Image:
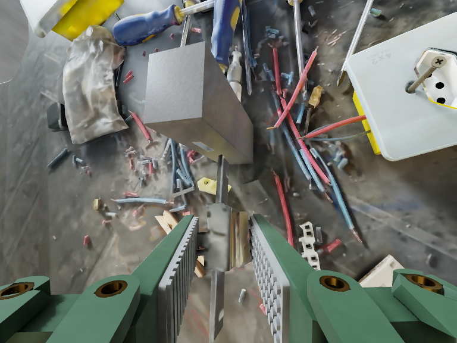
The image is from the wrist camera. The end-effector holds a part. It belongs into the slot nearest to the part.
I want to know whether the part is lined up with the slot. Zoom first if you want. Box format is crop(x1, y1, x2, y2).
crop(150, 130, 300, 280)
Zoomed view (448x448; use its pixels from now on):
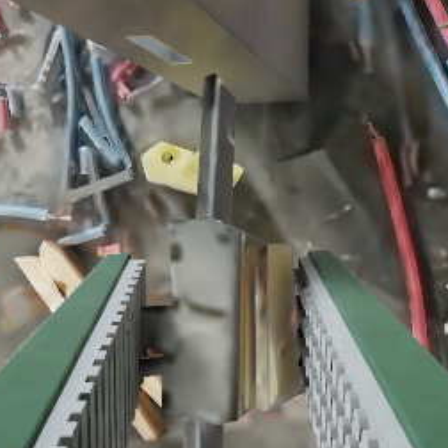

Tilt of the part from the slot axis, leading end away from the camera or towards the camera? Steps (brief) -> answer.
If it were straight, the part would be seen about 78° from end-on
It's seen about 72° from end-on
Its rear end leans 78 - 72 = 6° towards the camera, so its leading end points away from the camera
=> Away

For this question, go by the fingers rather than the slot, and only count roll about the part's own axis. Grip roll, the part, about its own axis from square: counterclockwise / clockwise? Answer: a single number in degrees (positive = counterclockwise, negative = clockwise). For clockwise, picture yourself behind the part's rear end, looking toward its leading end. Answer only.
15

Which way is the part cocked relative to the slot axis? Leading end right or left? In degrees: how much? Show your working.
Leading end at (221, 87)
50 mm back along its center line: (215, 325)
If it were straight, that would be at (214, 322)
The difference has a component of 0.6 px left
At about 4.89 px/mm, that's 0.6 / 4.89 = 0.1 mm
Its rear end leans asin(0.1 / 50) = 0° that way
=> 0 deg

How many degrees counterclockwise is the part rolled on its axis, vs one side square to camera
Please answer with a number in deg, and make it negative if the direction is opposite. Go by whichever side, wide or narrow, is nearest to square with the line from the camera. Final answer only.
15

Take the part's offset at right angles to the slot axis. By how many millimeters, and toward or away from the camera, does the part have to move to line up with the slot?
4.2 mm away from the camera.

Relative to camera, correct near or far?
Far

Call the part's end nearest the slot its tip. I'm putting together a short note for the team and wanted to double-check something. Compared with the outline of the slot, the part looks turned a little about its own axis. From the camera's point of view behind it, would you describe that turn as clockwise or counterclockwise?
Clockwise

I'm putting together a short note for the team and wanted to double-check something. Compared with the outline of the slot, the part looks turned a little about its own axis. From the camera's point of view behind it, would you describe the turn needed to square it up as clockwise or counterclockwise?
Counterclockwise
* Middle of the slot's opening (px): (162, 51)
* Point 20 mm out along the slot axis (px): (158, 138)
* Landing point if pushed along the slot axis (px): (222, 48)
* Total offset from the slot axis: 14.1 mm
